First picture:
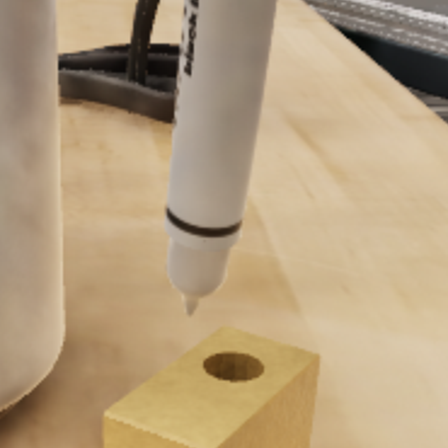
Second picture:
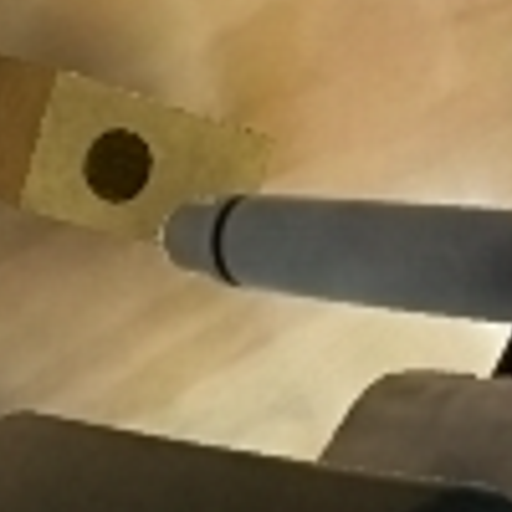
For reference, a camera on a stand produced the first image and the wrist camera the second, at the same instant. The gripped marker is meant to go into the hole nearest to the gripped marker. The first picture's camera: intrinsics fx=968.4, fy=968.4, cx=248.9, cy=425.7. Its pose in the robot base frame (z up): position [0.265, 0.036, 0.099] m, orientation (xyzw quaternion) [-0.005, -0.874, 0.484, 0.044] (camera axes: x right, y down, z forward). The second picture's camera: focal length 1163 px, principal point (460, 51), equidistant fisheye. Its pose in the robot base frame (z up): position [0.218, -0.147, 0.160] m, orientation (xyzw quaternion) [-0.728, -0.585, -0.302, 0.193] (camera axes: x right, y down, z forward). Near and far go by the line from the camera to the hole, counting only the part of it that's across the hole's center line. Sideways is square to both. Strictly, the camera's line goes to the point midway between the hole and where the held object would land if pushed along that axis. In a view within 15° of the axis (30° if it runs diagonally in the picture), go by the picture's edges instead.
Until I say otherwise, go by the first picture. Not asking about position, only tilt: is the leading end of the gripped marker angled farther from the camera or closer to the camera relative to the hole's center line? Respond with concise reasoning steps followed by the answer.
If it were straight, the gripped marker would be seen about 65° from end-on
It's seen about 52° from end-on
Its rear end leans 65 - 52 = 13° closer to the camera, so its leading end points farther from the camera
Final answer: farther

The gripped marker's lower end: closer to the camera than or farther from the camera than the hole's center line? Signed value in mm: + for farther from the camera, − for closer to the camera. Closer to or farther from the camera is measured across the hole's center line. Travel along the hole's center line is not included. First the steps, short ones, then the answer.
The first picture: leading end at (189, 314), hole at (233, 366)
The second picture: leading end at (153, 233), hole at (118, 166)
Let g be the gap along the axis, d the offset away from the first picture's camera, and s the offset to the right in the first picture
s ≈ -7.0 mm
In the first picture it looks 7.1 mm out along the axis: 0.88 g + 0.47 d + 0.01 s = 7.1
In the second picture it looks 6.7 mm out along the axis: 0.45 g - 0.75 d - 0.48 s = 6.7
Solving: g = 8.0 mm, d = 0.3 mm
Final answer: 0.3

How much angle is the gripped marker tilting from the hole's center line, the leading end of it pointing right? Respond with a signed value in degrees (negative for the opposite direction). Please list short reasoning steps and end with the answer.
Leading end at (189, 314)
30 mm back along its center line: (217, 126)
If it were straight, that would be at (198, 105)
The difference has a component of 20.4 px right
At about 7.85 px/mm, that's 20.4 / 7.85 = 2.6 mm
Its rear end leans asin(2.6 / 30) = 5° that way, so its leading end points left
Final answer: -5
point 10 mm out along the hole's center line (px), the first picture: (238, 306)
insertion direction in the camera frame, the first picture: [-0.07, 0.85, 0.53]
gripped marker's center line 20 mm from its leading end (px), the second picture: (268, 243)
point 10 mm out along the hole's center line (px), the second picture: (154, 179)
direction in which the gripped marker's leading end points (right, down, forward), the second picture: [-0.80, 0.06, 0.60]
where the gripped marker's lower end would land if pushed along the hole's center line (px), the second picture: (125, 220)
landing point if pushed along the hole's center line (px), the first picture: (187, 362)

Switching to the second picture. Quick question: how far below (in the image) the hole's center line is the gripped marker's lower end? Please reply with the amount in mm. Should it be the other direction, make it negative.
5.9

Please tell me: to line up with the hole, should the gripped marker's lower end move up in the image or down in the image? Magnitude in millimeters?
5.9 mm up
